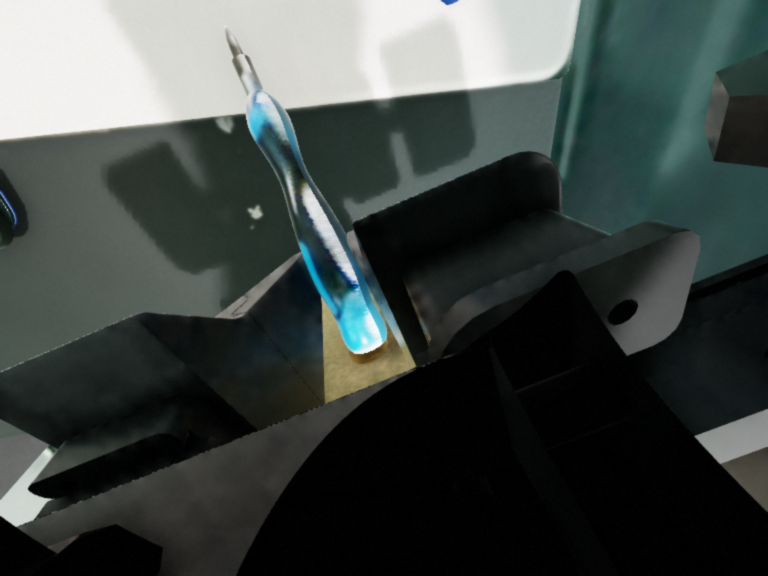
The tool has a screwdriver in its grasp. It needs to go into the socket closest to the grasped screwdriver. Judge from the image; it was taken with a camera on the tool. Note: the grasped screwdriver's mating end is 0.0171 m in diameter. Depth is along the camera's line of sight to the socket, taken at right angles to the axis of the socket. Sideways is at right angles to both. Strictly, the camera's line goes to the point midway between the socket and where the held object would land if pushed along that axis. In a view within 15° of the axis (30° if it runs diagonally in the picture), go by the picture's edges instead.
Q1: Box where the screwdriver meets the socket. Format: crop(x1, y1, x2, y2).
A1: crop(230, 130, 490, 390)
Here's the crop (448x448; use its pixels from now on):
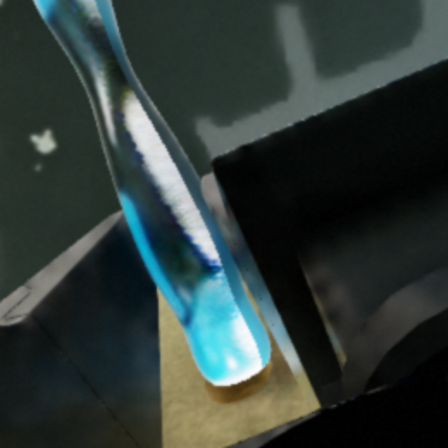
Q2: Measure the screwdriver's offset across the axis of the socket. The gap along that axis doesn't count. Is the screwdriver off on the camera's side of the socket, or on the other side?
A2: the camera's side
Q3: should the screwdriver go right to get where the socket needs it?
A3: no
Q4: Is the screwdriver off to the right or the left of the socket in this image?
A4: The right
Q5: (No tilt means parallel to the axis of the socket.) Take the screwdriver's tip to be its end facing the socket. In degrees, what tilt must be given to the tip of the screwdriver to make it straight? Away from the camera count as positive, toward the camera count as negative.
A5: +22°
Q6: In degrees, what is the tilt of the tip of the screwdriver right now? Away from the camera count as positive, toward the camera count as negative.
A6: -22°
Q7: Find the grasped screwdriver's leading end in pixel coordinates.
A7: [243, 373]
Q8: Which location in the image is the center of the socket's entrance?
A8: [237, 374]
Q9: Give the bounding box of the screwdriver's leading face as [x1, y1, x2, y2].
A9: [214, 358, 272, 390]
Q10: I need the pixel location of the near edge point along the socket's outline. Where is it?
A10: [249, 396]
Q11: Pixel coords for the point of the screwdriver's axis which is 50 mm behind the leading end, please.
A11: [149, 165]
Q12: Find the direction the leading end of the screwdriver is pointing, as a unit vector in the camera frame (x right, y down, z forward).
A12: [0.39, 0.91, 0.14]
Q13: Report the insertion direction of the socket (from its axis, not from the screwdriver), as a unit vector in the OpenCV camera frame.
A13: [0.35, 0.79, 0.50]
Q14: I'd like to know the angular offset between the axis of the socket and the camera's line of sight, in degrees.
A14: 51 degrees
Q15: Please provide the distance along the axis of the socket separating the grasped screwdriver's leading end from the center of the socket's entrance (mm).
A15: 6.5 mm
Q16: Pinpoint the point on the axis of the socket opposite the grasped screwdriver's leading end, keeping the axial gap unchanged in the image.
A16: [227, 356]
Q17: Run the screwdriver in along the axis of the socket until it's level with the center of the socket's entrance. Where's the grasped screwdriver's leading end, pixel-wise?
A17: [253, 393]
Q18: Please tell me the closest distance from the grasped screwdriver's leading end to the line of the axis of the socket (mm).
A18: 8.8 mm
